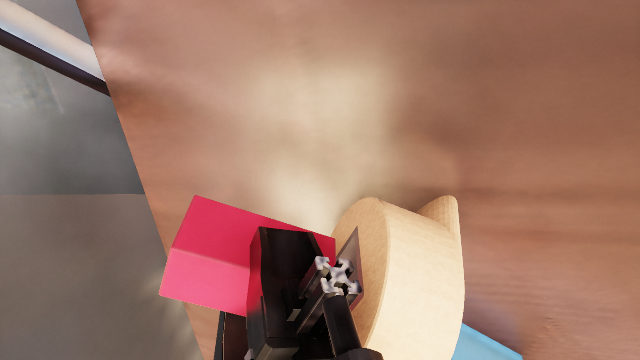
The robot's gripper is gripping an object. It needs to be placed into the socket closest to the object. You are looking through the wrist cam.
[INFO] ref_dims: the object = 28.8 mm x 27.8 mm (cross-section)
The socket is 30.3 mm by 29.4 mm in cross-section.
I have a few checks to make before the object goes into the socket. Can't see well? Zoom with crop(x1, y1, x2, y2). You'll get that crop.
crop(170, 90, 440, 360)
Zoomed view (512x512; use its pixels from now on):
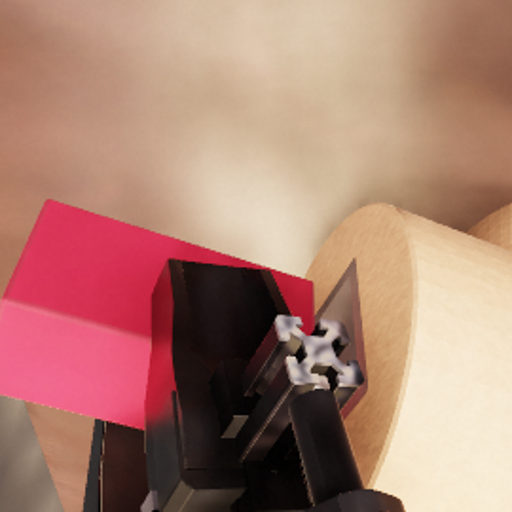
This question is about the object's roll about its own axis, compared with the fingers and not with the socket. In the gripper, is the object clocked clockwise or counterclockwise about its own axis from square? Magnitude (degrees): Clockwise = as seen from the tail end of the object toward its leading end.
2 degrees clockwise
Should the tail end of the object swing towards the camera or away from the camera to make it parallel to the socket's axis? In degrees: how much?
0 degrees
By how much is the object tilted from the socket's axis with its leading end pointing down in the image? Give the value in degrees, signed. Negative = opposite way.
-1
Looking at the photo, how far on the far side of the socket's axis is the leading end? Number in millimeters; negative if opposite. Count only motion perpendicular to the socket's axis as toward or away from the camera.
7.7
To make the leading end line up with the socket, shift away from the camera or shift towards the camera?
Towards
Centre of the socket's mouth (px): (320, 371)
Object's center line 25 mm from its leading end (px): (180, 338)
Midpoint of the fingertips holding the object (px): (172, 325)
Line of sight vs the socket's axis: 69 degrees
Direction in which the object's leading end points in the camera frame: [0.92, 0.32, 0.23]
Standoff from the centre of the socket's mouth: 4.2 mm
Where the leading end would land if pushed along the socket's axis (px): (306, 375)
